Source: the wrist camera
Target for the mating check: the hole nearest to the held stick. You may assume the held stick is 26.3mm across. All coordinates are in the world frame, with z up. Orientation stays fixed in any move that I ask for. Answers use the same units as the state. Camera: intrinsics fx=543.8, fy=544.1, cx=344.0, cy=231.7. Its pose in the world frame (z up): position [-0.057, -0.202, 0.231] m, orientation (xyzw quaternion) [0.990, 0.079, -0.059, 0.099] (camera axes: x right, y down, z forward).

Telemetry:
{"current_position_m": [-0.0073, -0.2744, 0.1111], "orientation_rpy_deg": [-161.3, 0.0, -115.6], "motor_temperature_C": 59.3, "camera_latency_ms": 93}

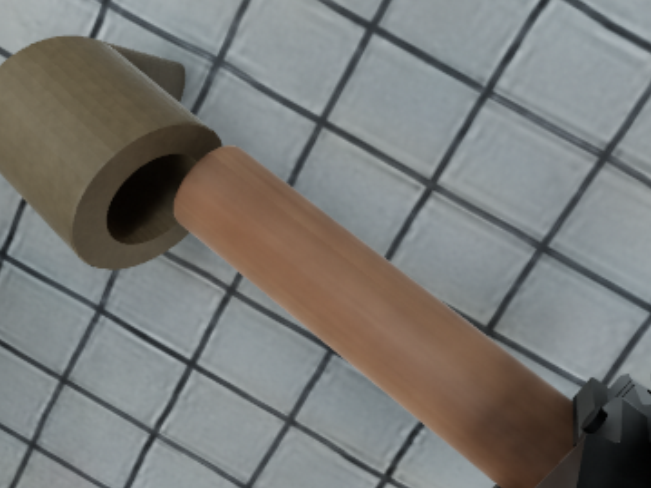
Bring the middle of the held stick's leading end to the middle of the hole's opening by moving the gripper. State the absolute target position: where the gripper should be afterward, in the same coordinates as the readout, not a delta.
[-0.0179, -0.2804, 0.1177]
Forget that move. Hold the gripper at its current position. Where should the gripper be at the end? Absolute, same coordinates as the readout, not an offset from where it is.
[-0.0073, -0.2744, 0.1111]
